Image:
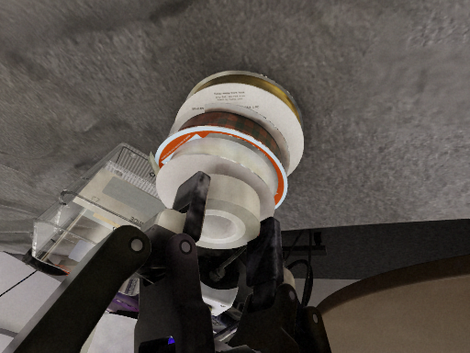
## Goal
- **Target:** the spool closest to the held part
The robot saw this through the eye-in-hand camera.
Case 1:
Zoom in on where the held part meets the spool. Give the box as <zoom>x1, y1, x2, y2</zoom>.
<zoom>120, 90, 350, 320</zoom>
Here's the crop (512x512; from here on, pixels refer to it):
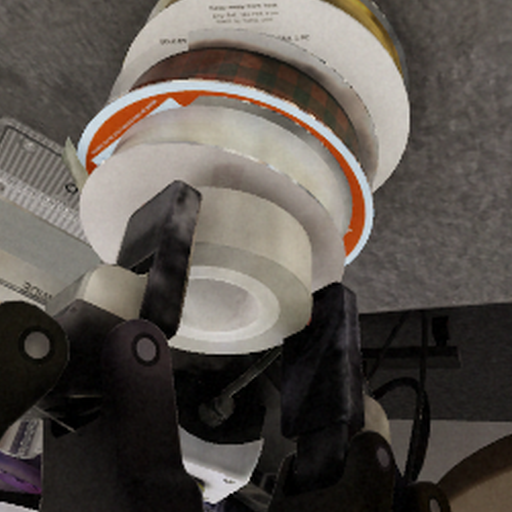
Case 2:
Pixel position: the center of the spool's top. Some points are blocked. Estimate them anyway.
(209, 247)
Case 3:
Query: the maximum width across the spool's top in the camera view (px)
273
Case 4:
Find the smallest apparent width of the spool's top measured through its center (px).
162
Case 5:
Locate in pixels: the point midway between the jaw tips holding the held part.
(249, 247)
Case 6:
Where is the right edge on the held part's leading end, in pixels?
(308, 268)
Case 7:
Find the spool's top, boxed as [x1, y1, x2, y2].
[80, 144, 345, 320]
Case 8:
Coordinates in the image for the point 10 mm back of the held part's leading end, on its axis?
(214, 280)
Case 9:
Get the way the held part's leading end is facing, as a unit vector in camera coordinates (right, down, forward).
[0.06, -0.73, 0.68]
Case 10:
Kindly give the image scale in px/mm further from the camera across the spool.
1.9
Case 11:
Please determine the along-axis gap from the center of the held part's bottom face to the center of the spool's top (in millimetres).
6.9
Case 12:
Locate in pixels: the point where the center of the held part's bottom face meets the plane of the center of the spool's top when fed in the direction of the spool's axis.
(223, 232)
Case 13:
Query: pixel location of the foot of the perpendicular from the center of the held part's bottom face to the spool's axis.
(203, 264)
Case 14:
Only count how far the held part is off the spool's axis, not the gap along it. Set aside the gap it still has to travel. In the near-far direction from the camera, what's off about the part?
It's too near the camera.
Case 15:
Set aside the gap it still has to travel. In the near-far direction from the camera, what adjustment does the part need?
Move it farther from the camera.
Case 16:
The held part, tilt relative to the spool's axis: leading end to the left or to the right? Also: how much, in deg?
8° left
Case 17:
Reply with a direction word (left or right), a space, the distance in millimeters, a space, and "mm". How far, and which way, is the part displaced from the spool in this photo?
right 2.7 mm
